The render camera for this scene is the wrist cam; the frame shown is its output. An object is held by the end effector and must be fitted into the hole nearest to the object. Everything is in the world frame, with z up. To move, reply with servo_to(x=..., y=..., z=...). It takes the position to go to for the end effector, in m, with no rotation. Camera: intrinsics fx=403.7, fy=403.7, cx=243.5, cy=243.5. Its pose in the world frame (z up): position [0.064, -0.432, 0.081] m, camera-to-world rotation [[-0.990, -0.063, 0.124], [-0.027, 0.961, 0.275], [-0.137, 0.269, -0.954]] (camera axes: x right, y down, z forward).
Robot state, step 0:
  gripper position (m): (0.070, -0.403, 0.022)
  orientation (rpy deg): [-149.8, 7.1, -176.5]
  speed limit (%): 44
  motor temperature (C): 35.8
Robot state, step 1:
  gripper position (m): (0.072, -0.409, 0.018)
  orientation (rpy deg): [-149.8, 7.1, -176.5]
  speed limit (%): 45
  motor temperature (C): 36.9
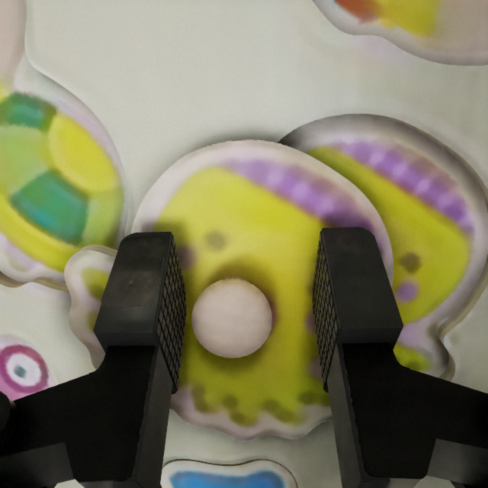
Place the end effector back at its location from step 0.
servo_to(x=0.070, y=-0.403, z=0.022)
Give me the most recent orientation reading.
[-149.8, 7.1, -176.5]
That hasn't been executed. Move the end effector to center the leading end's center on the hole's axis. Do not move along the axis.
servo_to(x=0.054, y=-0.413, z=0.018)
